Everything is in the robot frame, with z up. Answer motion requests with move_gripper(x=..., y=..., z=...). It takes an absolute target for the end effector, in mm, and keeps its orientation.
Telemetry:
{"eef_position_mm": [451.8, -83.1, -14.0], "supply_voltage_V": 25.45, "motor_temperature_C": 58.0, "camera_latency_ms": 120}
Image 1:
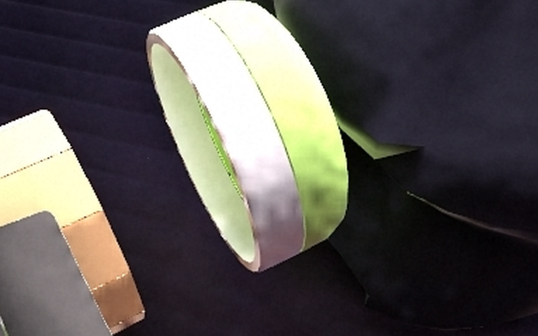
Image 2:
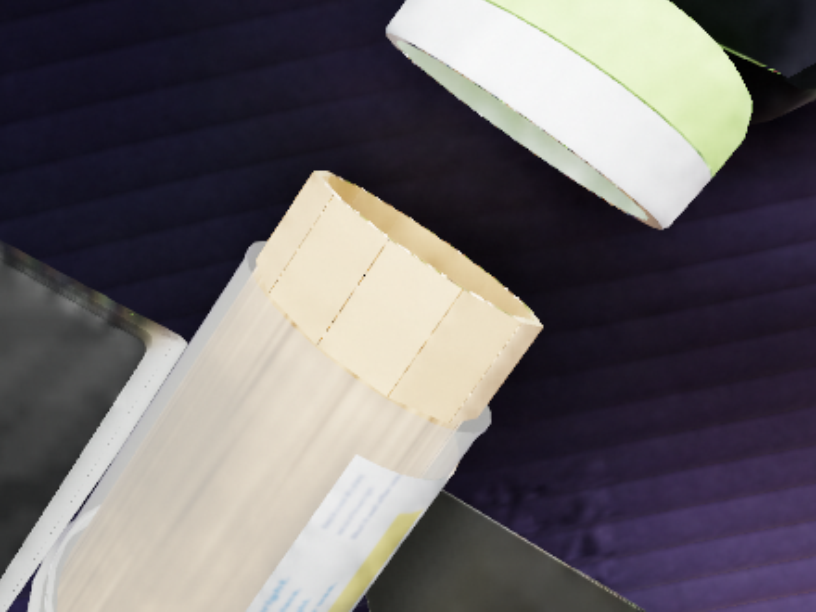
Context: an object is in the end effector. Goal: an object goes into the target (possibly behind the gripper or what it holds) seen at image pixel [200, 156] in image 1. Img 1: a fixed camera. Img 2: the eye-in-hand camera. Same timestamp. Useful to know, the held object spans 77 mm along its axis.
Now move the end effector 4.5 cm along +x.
move_gripper(x=496.8, y=-83.1, z=-14.0)
